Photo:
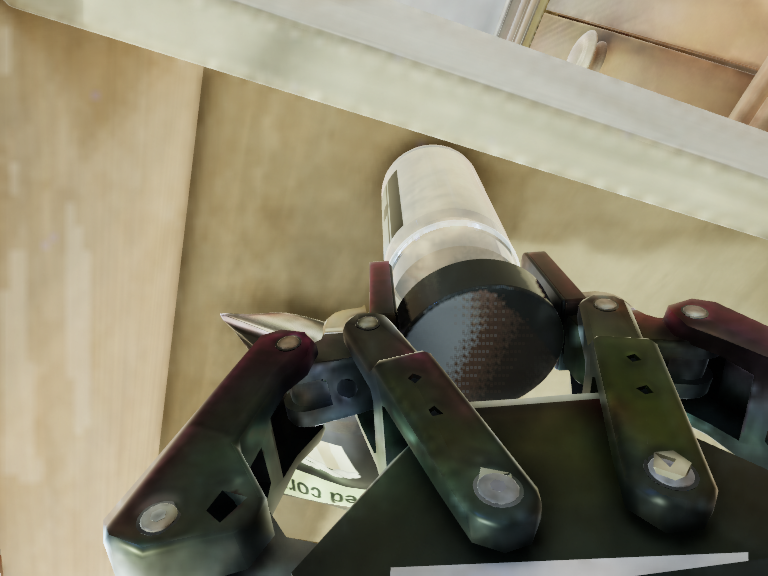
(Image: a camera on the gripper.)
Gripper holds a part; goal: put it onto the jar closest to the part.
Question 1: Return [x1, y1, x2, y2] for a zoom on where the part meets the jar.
[350, 190, 590, 430]
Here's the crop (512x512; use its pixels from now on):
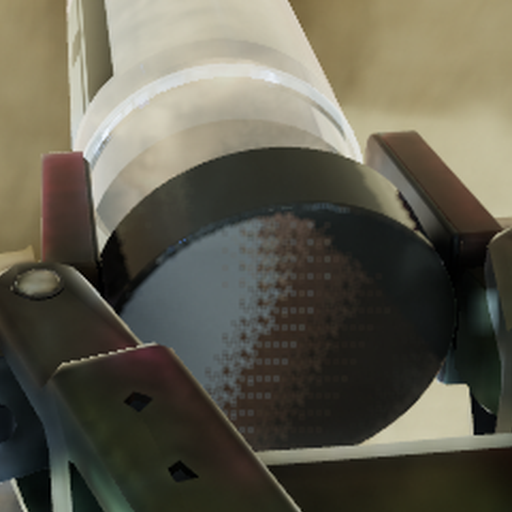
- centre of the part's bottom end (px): [256, 288]
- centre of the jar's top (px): [231, 246]
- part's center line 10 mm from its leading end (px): [274, 339]
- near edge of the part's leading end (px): [226, 153]
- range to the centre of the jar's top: 15.3 cm
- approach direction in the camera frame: [-0.01, -0.53, 0.85]
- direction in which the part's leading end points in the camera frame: [-0.09, -0.58, 0.81]
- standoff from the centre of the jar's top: 8 mm
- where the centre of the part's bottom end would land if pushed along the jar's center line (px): [248, 255]

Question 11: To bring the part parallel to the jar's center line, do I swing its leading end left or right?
right

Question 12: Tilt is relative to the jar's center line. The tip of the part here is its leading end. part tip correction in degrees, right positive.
4

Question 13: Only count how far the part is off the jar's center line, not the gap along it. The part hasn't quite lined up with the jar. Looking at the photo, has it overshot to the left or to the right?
It has overshot to the right.

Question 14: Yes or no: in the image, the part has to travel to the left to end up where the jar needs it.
Yes

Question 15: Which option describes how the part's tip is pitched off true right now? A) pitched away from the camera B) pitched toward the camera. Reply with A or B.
B

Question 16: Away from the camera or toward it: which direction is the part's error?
Away from the camera.

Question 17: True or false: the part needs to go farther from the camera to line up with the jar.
False
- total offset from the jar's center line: 3 mm
